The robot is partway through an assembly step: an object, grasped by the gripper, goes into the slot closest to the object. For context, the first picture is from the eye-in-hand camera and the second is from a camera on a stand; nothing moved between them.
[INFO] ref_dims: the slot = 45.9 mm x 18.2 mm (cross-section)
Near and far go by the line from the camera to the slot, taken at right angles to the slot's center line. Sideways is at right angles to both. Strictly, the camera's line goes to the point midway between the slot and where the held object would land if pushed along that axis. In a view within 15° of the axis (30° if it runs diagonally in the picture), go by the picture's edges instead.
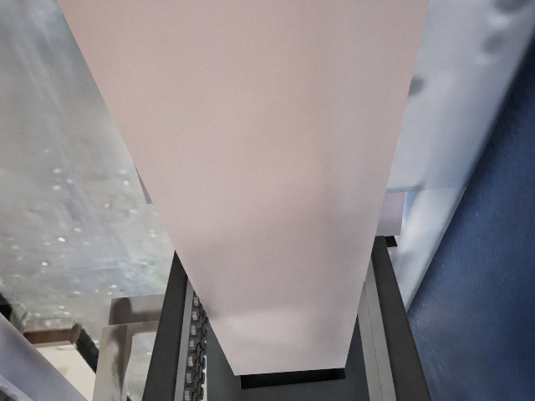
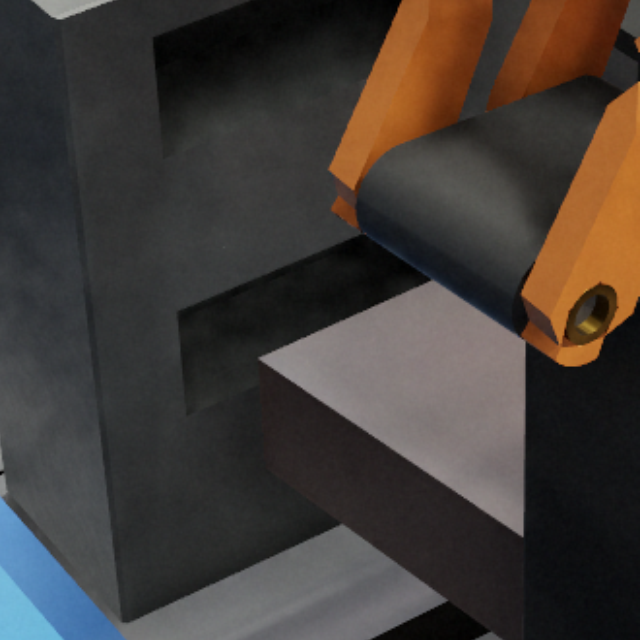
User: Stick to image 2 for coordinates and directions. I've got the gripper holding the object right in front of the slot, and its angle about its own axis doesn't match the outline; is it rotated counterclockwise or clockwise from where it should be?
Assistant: It's rotated 3° clockwise from where it should be.
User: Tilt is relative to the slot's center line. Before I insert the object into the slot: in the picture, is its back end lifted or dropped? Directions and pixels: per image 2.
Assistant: Lifted
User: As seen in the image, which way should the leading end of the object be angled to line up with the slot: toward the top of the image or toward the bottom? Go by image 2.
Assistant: top
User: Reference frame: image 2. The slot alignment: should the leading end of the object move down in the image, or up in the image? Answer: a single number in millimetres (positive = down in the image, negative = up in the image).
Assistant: 1.5
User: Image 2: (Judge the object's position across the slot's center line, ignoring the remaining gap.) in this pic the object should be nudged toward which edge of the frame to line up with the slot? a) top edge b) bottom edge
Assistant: b
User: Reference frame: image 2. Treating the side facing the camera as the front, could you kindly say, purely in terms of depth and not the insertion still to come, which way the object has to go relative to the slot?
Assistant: Toward the front
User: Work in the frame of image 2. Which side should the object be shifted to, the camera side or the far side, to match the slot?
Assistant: The camera side, 1.0 mm.
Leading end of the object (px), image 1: (287, 350)
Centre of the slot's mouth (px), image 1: (290, 363)
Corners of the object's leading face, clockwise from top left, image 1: (234, 334), (338, 326), (344, 367), (234, 375)
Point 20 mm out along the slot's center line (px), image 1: (292, 344)
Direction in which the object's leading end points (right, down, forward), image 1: [0.07, 0.58, 0.81]
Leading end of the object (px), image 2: (395, 352)
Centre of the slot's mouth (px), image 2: (322, 304)
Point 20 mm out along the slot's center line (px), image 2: (406, 377)
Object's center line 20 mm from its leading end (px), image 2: (494, 414)
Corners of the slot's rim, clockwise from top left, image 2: (176, 311), (458, 193), (458, 297), (186, 416)
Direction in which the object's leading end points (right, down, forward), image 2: [-0.53, -0.39, 0.75]
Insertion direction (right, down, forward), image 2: [-0.47, -0.48, 0.74]
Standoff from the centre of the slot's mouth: 14.8 mm
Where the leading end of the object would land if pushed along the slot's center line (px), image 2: (333, 299)
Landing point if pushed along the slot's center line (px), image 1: (286, 363)
